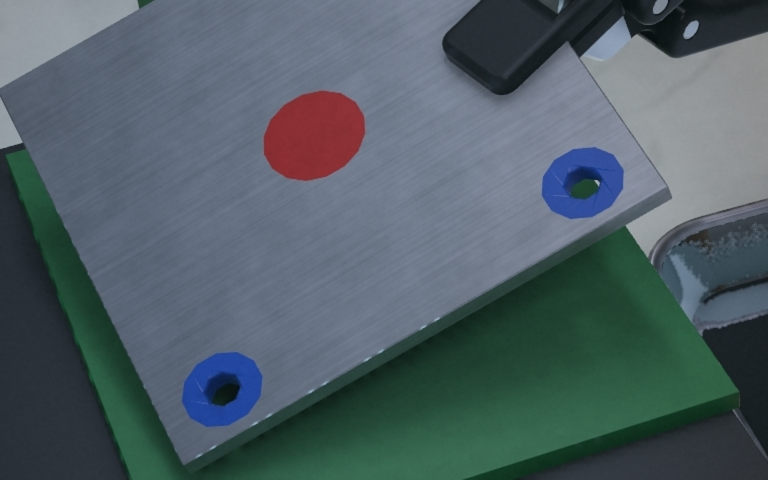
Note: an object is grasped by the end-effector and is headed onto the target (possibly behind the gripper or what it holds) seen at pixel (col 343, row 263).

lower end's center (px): [320, 147]
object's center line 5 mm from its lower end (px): [314, 135]
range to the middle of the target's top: 63.0 cm
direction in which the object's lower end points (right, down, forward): [0.27, 0.51, 0.82]
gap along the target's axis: 32.9 mm
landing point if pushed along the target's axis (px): [337, 257]

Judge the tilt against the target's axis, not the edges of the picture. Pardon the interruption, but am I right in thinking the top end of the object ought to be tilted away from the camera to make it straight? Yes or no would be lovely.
Yes

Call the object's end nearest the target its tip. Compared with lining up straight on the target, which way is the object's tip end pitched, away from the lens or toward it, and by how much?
Away from the lens, 17°

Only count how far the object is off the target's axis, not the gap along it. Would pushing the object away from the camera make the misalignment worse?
Yes

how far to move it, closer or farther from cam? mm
closer, 2.5 mm

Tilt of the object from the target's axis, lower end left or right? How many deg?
right, 12 degrees

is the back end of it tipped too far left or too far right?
left

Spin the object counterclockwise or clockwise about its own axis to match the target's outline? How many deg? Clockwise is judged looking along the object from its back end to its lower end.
clockwise, 3 degrees

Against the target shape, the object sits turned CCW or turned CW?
CCW
